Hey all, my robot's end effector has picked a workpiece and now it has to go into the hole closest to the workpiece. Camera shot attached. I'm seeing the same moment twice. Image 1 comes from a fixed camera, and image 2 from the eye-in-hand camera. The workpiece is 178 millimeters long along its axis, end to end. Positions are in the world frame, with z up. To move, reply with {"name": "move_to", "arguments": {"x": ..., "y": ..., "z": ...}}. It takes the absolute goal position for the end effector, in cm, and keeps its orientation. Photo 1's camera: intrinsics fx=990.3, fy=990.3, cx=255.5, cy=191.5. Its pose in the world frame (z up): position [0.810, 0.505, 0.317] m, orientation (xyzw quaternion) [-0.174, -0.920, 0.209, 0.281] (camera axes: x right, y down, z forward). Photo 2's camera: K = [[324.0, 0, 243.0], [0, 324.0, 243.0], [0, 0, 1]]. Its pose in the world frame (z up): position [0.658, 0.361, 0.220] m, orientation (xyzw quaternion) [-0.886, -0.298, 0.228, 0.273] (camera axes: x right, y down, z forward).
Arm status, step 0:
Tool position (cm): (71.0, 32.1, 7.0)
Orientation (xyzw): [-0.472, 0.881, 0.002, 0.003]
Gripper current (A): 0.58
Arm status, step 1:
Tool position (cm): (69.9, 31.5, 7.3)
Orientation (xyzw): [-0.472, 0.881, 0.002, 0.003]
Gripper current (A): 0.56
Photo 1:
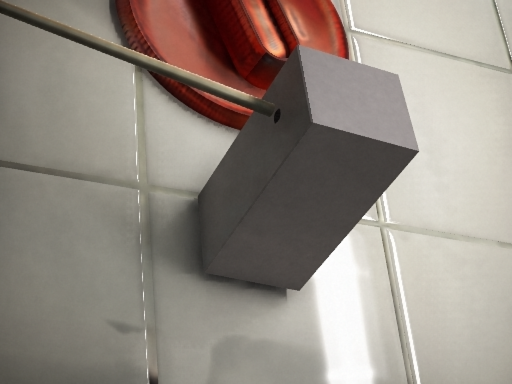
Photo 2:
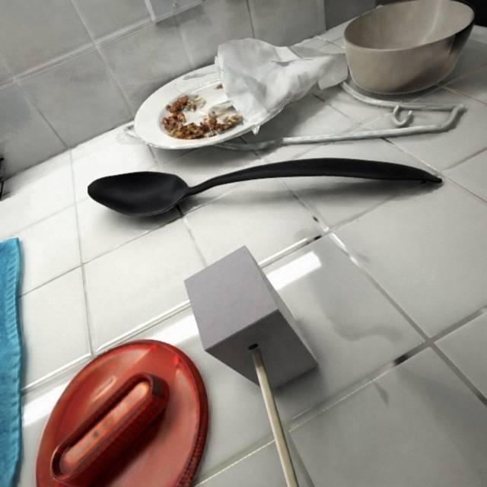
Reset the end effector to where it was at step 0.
{"name": "move_to", "arguments": {"x": 71.0, "y": 32.1, "z": 7.0}}
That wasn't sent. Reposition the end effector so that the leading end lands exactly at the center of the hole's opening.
{"name": "move_to", "arguments": {"x": 69.6, "y": 31.6, "z": 7.0}}
